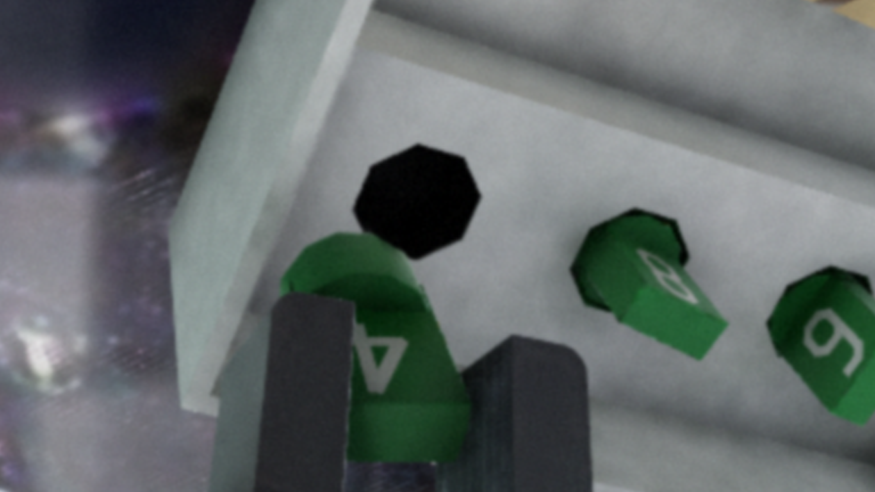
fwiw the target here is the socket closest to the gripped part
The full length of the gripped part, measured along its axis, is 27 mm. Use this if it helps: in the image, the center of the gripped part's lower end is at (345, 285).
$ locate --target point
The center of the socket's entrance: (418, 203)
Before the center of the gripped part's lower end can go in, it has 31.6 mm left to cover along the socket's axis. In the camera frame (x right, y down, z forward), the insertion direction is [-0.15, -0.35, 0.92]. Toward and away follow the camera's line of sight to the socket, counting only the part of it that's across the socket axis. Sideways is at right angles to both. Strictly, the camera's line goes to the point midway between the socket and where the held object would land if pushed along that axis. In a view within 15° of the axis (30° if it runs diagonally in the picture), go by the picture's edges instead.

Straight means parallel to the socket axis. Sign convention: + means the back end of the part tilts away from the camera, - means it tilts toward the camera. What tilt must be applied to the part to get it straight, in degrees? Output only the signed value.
+2

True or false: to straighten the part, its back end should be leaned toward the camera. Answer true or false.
false

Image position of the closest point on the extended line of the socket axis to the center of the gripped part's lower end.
(477, 328)

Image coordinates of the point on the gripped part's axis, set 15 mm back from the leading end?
(367, 360)

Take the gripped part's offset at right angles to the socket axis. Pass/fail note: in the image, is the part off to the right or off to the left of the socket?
Off to the left

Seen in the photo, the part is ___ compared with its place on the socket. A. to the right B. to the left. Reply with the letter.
B

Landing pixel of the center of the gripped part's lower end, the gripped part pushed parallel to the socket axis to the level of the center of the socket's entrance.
(306, 163)

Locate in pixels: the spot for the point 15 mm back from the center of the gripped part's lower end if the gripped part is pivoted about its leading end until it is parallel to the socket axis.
(369, 363)

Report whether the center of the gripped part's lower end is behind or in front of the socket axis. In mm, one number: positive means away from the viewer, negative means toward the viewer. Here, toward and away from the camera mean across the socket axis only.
-13
